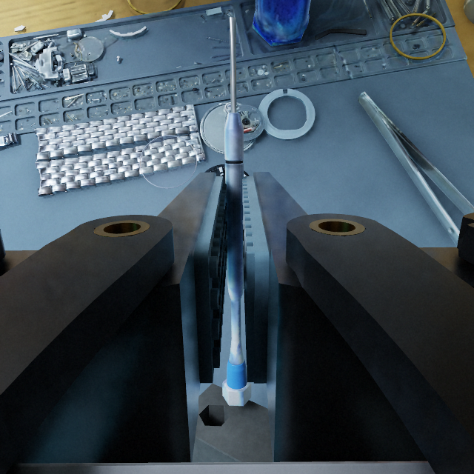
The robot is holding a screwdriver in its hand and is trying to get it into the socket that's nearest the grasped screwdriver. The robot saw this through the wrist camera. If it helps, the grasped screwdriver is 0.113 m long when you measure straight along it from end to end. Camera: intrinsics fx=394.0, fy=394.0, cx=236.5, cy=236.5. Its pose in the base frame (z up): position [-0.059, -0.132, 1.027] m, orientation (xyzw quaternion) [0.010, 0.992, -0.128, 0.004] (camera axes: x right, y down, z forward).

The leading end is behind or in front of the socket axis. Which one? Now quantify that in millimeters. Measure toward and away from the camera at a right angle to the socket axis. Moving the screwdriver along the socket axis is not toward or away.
behind, 2.5 mm
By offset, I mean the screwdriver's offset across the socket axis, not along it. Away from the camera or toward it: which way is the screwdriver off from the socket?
away
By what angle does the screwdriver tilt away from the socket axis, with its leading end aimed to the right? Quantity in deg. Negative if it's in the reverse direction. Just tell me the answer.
-0.8
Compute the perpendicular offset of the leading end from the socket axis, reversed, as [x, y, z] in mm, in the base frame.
[7.5, 1.6, 2.4]
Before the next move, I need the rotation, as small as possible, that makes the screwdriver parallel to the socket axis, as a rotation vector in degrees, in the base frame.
[-1, 0, 1]
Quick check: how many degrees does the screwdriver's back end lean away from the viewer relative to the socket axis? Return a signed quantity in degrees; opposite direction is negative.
0.7
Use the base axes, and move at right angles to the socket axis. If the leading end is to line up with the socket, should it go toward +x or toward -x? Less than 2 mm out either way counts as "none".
+x
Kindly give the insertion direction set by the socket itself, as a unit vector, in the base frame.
[0.00, 0.83, -0.56]
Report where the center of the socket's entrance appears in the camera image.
[214, 415]
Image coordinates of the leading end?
[236, 397]
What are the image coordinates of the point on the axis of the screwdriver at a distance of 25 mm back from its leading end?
[236, 332]
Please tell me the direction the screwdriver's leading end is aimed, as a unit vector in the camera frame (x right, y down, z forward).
[0.01, 0.95, 0.32]
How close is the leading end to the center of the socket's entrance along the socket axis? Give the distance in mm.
4.6 mm
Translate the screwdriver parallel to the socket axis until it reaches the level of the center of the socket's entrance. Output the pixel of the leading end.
[237, 408]
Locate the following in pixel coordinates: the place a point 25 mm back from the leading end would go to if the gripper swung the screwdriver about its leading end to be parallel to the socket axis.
[235, 332]
